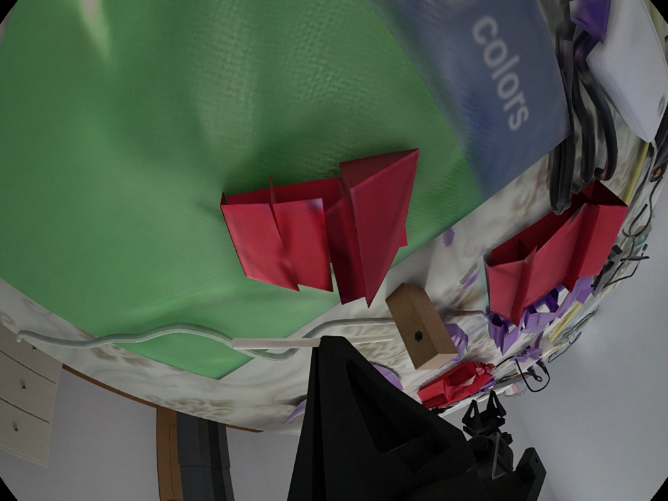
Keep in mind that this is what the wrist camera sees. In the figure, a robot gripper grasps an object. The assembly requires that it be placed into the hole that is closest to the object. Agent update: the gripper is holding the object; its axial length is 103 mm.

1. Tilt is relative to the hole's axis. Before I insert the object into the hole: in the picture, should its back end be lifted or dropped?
Lifted
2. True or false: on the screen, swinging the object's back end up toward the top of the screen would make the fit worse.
False
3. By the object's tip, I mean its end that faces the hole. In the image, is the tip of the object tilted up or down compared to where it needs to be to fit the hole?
up
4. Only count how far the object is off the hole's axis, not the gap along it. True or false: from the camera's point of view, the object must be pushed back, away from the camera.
False
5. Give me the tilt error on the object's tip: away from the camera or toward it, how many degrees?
Away from the camera, 10°
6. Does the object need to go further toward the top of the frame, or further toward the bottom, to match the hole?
Further toward the top
